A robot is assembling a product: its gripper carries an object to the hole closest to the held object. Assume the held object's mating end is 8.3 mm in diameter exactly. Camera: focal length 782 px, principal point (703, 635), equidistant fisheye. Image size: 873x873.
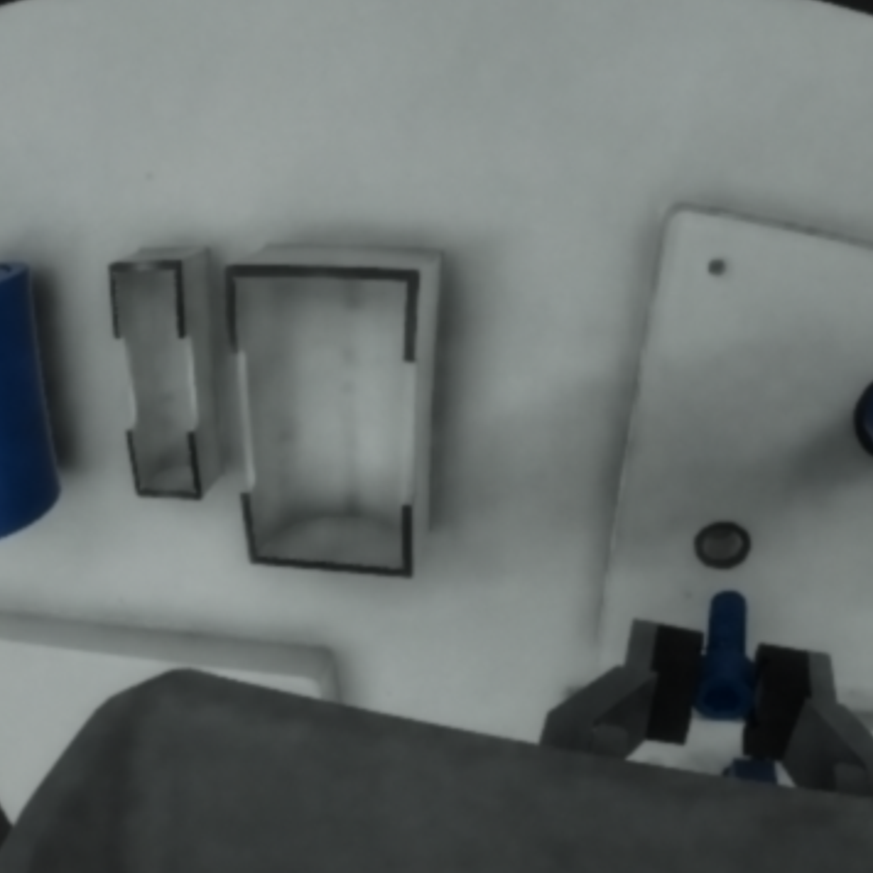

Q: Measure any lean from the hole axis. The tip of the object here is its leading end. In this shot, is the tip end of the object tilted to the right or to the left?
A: It's tilted to the right.
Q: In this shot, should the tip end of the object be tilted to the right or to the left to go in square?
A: It should be tilted to the left.
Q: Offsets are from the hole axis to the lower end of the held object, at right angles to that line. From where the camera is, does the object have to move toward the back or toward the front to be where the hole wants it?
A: front
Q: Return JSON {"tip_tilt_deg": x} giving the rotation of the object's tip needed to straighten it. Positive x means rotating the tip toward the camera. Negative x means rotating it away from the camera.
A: {"tip_tilt_deg": -4}
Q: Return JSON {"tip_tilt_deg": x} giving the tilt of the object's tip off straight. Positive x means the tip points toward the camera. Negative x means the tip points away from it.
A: {"tip_tilt_deg": 4}
